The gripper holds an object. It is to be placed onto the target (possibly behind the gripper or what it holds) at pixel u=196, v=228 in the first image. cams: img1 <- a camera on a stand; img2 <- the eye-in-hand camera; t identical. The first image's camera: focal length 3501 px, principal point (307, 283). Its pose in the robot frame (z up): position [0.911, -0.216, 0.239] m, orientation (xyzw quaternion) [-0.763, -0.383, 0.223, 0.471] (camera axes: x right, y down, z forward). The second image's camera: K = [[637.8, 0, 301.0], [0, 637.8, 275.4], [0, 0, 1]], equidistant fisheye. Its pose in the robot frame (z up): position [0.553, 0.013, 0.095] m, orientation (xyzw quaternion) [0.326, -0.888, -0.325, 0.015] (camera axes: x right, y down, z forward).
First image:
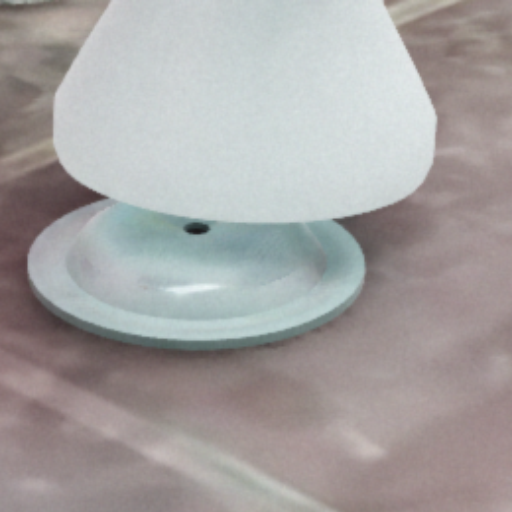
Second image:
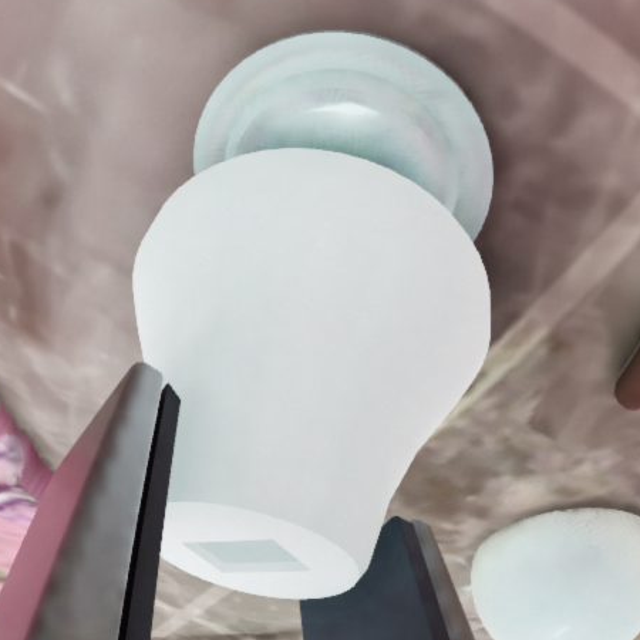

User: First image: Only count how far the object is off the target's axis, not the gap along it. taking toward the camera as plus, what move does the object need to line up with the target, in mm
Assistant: +14.9 mm
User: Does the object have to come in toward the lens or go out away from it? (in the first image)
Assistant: in
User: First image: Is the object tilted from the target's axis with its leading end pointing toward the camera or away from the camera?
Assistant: Toward
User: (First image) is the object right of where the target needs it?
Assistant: yes
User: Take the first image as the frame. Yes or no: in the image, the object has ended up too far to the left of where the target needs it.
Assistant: No
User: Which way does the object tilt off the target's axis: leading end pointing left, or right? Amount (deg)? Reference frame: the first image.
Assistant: 2 degrees left
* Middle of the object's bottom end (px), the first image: (243, 156)
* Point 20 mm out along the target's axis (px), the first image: (197, 106)
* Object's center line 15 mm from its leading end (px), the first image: (247, 63)
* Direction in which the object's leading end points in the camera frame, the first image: [-0.05, 0.93, 0.37]
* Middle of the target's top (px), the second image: (334, 196)
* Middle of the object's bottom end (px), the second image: (314, 295)
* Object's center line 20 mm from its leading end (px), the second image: (289, 388)
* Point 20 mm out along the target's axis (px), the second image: (313, 270)
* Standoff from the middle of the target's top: 0.0049 m
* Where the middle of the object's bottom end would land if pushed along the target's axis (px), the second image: (318, 277)
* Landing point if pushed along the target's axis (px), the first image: (242, 185)
